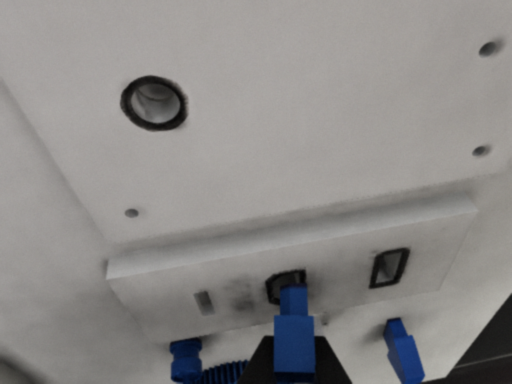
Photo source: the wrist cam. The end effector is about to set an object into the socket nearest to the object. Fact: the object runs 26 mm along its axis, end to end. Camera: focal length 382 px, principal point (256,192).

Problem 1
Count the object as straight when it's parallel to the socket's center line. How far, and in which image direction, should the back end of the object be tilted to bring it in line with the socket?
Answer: 13° to the right

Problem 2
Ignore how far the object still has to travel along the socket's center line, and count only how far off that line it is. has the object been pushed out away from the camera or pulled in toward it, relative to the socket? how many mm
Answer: pulled in toward the camera, 2.0 mm

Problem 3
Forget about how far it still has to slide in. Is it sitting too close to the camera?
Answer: Yes

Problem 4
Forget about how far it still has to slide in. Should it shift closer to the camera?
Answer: No

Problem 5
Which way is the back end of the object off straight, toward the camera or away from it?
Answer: Away from the camera, by 9°.

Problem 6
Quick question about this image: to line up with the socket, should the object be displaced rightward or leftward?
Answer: It should be displaced leftward.

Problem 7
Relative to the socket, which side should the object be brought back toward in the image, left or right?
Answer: Left

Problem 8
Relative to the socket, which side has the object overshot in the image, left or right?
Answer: Right
